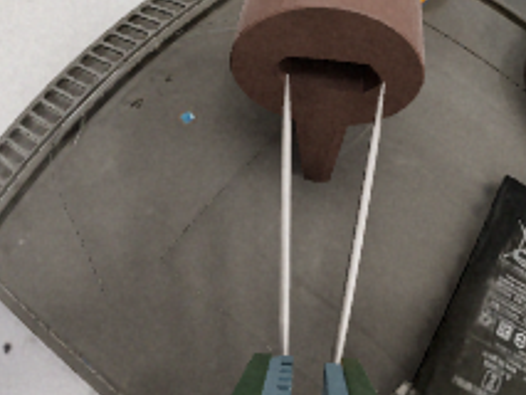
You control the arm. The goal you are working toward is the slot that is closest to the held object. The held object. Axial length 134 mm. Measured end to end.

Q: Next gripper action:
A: Tilt the held object's tail end 15.5° to the near side, pivoting on its leading end. Move the held object 2 mm left and 3 mm to the far side. Then slide it straight in.
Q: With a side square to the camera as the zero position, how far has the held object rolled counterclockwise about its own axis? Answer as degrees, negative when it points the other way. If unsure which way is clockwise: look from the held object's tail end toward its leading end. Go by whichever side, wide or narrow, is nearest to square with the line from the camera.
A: -1.0
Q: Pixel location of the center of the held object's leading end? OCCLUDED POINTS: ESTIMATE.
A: [335, 77]
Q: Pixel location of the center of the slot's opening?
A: [326, 74]
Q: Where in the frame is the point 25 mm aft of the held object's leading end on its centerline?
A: [325, 192]
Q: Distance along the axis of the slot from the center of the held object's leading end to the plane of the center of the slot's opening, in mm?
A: 3 mm
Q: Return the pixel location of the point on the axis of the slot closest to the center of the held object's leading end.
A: [325, 85]
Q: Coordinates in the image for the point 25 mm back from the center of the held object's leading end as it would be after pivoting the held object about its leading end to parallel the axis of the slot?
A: [326, 180]
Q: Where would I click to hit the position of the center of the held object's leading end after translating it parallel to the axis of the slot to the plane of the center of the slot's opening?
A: [336, 67]
